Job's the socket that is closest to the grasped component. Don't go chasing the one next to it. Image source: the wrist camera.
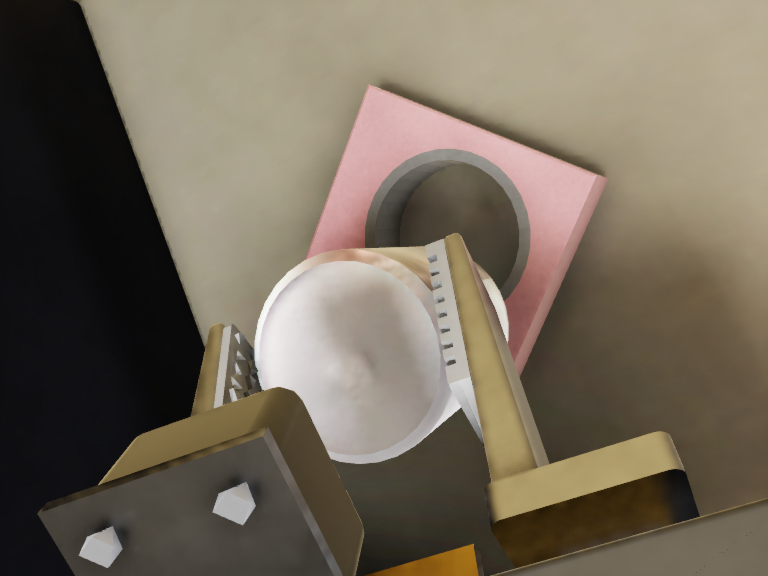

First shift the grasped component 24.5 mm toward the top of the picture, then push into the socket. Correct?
Not yet. Swing the grasped component's tail end 5° away from the viewer, pivoting on its leading end. Then make that move, and push it straight in.
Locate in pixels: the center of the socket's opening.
[444, 237]
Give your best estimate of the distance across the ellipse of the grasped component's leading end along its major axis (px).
162
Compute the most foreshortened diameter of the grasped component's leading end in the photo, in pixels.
153
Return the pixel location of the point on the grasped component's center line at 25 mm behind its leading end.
[400, 337]
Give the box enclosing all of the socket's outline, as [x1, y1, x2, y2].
[374, 160, 519, 313]
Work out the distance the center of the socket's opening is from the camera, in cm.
24.7 cm
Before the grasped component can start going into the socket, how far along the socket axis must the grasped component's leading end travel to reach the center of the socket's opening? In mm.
24.0 mm
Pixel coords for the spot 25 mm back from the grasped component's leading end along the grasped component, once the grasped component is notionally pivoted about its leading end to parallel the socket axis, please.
[393, 338]
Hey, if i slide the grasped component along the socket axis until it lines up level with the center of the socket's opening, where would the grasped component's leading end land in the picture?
[458, 317]
